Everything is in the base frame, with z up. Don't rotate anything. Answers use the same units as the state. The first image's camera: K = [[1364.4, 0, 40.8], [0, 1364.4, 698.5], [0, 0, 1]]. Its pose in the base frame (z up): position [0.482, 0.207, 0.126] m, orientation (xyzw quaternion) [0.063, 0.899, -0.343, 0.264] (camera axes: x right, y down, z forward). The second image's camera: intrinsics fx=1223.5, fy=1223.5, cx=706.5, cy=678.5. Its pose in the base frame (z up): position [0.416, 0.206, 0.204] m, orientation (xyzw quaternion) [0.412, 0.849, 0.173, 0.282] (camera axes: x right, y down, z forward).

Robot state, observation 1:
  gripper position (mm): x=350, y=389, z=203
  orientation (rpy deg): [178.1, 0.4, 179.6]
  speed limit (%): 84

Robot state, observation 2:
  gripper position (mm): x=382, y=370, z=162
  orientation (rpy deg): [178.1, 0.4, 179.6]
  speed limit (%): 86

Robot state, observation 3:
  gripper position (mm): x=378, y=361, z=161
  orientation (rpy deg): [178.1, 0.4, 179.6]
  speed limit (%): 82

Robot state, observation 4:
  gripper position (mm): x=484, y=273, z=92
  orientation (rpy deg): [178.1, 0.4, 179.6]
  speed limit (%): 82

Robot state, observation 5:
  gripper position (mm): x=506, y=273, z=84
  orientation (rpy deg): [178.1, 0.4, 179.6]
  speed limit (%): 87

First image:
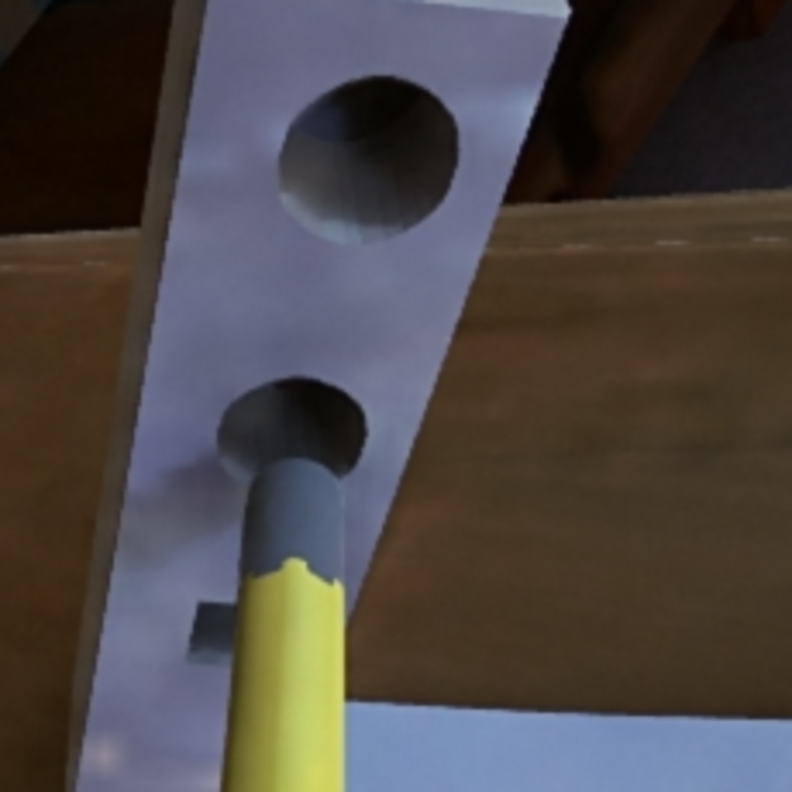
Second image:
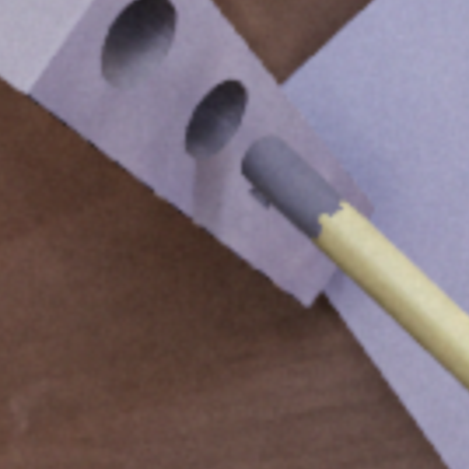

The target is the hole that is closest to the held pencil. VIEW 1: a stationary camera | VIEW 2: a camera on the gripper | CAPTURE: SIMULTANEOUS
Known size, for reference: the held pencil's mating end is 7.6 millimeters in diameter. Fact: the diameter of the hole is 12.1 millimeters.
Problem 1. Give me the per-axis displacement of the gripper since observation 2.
x=124, y=-97, z=-78

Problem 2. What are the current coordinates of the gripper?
x=506, y=273, z=84

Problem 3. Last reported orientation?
[178.1, 0.4, 179.6]

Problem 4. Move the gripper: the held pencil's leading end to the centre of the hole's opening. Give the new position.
x=506, y=266, z=83
